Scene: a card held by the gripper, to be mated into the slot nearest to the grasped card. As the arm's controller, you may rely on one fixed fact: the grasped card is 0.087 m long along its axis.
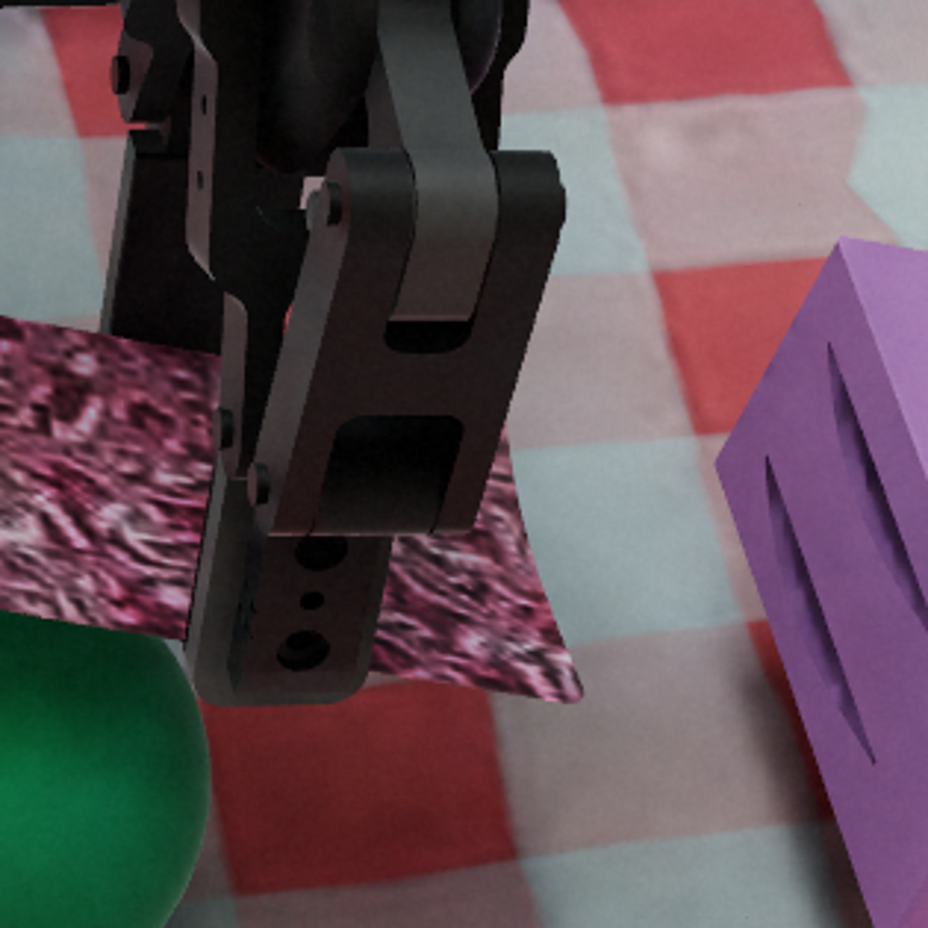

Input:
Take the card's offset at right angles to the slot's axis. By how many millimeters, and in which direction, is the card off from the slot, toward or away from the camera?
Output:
2.9 mm toward the camera
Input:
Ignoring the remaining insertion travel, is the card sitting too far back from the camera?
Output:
No.
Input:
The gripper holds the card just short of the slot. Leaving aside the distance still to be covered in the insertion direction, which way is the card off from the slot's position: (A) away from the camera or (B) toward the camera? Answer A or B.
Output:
B
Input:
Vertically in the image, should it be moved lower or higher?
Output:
Lower
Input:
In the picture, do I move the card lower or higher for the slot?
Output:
Move it lower in the picture.
